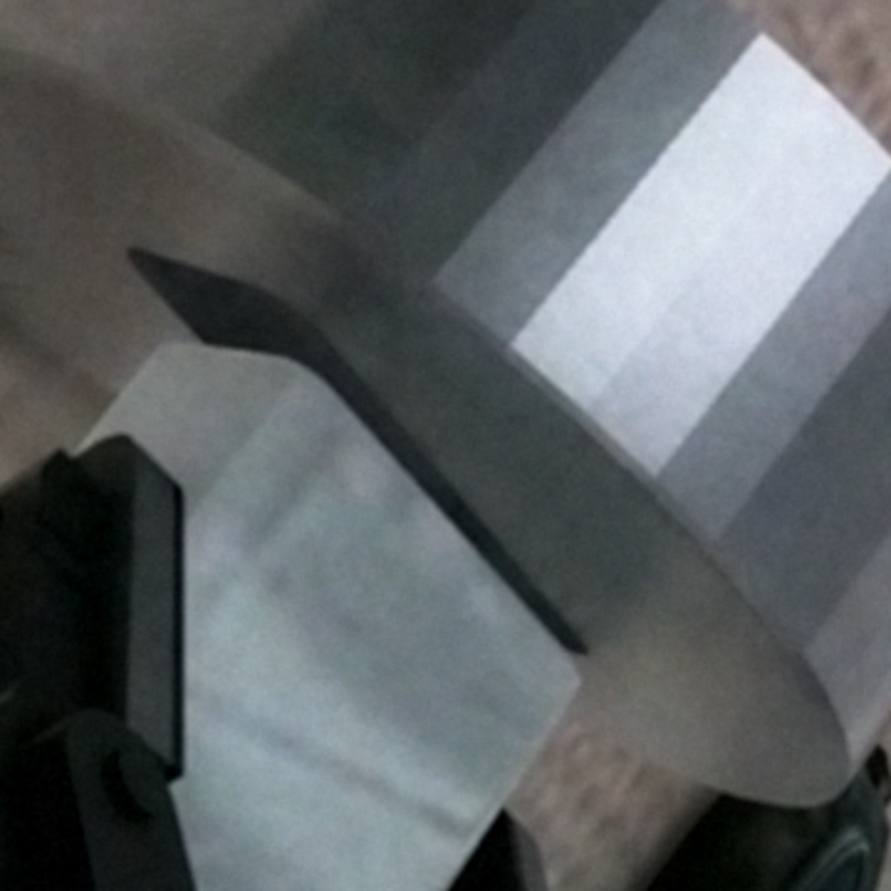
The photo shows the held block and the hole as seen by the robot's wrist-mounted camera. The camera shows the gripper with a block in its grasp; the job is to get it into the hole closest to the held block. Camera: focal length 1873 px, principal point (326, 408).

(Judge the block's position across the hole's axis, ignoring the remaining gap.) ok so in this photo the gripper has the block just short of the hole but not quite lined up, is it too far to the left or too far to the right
too far to the right
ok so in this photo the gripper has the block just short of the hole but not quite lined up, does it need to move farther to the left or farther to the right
farther to the left
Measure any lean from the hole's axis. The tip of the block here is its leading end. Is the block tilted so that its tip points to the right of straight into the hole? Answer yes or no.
no
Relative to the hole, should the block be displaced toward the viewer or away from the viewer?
Toward the viewer
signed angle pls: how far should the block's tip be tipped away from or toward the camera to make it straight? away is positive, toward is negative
-5°
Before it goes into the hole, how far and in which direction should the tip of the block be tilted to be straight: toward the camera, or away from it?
5° toward the camera
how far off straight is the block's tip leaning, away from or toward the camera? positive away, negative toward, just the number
+5°
